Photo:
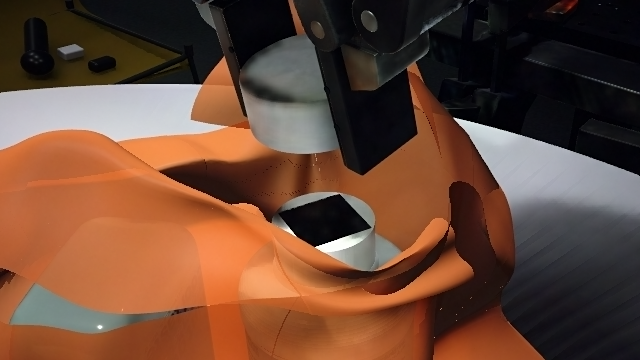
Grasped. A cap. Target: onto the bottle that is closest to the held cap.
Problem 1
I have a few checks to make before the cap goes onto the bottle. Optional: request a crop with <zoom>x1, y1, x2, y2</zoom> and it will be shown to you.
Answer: <zoom>180, 30, 450, 300</zoom>
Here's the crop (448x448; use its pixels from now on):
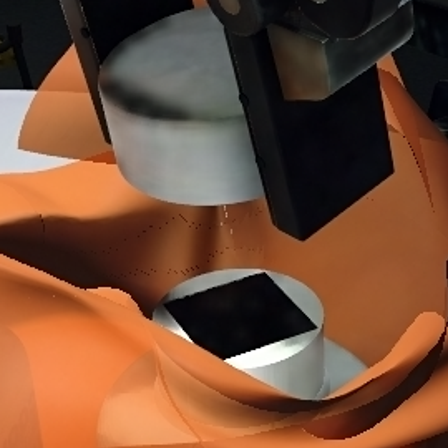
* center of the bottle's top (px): (237, 316)
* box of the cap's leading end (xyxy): [116, 78, 346, 205]
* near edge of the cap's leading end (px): (236, 202)
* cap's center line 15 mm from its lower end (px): (216, 58)
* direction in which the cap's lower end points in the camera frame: [0.15, 0.79, 0.59]
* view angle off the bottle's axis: 55°
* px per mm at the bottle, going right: 5.6
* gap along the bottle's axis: 34 mm
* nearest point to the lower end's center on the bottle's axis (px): (227, 149)
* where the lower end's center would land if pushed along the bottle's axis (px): (240, 302)
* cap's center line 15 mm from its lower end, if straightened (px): (226, 54)
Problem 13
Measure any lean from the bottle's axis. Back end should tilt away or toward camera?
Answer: away
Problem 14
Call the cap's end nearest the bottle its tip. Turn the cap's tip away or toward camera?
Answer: toward
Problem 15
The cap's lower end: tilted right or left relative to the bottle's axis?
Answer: right
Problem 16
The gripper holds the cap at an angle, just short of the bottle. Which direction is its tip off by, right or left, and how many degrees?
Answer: Right, 6 degrees
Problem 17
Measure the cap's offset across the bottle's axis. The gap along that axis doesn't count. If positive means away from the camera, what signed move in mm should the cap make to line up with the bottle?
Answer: -4 mm
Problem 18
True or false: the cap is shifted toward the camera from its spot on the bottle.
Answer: False
